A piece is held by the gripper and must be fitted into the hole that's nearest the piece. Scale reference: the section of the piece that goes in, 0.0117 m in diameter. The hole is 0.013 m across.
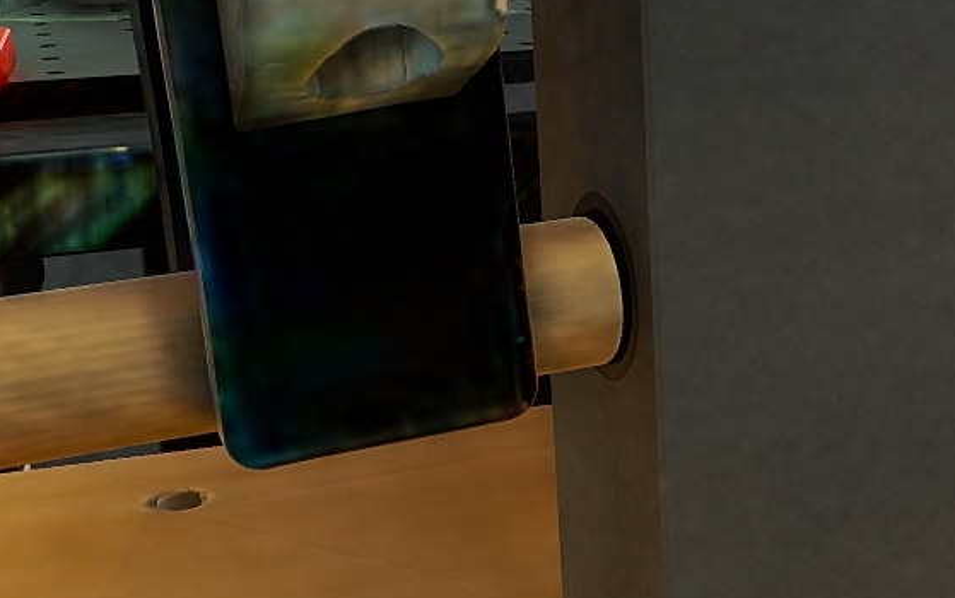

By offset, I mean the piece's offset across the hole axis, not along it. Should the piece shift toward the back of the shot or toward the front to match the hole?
Toward the back
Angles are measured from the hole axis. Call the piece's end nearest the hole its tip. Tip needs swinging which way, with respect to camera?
Away from the camera.
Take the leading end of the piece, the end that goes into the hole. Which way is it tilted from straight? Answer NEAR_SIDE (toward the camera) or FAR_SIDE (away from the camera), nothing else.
NEAR_SIDE
